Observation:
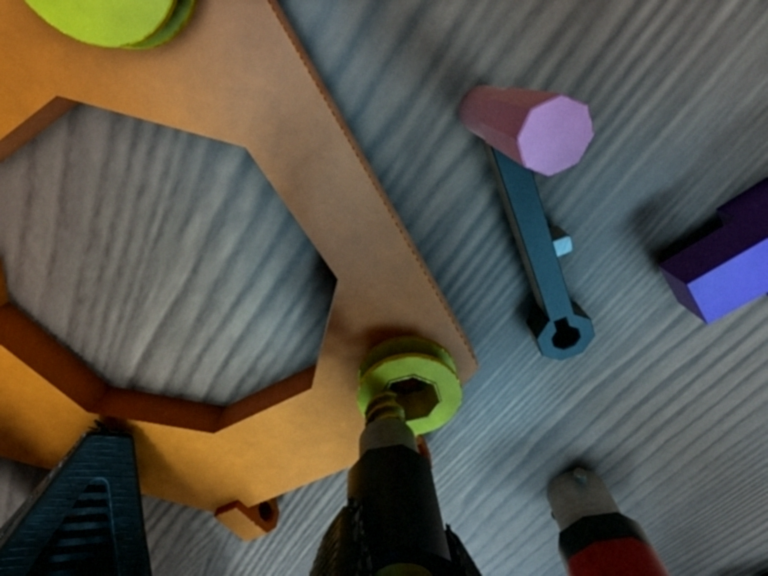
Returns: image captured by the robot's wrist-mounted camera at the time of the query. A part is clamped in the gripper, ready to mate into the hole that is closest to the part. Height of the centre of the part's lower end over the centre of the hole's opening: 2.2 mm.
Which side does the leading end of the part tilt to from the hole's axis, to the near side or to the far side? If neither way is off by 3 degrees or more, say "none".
far side
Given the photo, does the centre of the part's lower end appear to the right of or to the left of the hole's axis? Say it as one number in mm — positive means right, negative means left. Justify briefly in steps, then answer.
Leading end at (383, 404), hole at (409, 399)
Gap along the axis ≈ 2.2 mm
Pushed straight in, it lands at (383, 399)
Its miss has a component of 26.3 px left
Scale that way ≈ 3.1 px/mm
Offset = 26.3 / 3.1 = 8.5 mm
Final answer: -8.5
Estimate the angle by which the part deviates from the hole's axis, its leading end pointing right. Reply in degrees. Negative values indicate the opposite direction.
-3
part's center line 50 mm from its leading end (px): (399, 566)
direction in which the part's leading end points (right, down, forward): [-0.06, -0.38, 0.92]
